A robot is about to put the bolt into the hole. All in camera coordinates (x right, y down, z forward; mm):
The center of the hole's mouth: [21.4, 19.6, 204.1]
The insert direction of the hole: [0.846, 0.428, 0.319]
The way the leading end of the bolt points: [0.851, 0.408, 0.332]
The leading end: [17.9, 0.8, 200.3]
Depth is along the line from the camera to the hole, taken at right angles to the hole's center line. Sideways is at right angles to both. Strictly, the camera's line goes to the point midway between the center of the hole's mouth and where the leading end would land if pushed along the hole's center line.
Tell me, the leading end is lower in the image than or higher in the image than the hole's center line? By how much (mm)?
15 mm higher
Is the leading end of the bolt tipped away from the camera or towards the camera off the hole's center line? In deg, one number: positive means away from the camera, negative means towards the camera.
+0.8
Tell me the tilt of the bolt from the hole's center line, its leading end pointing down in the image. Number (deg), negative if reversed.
-1.2
